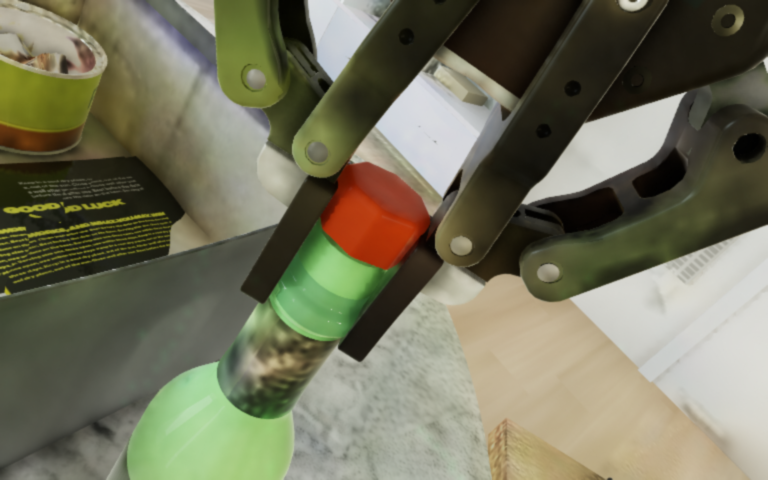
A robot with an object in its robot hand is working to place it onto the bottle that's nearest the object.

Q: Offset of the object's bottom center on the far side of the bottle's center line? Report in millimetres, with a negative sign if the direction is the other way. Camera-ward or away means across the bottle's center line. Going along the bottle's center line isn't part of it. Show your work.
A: Bottom at (361,233), bottle at (357,236)
Gap along the axis ≈ 2.8 mm
Pushed straight on, it lands at (356,241)
Its miss has a component of 4.8 px towards the camera
Scale that way ≈ 1.97 px/mm
Offset = 4.8 / 1.97 = 2.4 mm
Final answer: -2.4

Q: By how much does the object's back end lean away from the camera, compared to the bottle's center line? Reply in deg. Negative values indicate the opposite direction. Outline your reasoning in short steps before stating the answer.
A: If it were straight, the object would be seen about 62° from end-on
It's seen about 62° from end-on
Its back end leans 62 - 62 = 0°
Final answer: 0

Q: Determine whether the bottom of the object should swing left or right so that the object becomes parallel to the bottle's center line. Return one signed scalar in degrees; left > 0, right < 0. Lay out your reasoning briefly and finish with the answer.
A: Bottom at (361,233)
10 mm back along its center line: (383,202)
If it were straight, that would be at (382,202)
The difference has a component of 0.0 px right
At about 4.26 px/mm, that's 0.0 / 4.26 = 0.0 mm
Its back end leans asin(0.0 / 10) = 0° that way
Final answer: 0

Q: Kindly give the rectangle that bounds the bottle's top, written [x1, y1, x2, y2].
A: [318, 207, 394, 268]

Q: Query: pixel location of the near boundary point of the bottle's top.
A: (344,255)

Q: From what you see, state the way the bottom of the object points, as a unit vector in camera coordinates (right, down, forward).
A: [-0.52, 0.72, 0.46]

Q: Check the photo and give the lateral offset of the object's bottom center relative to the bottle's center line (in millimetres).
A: 2.5
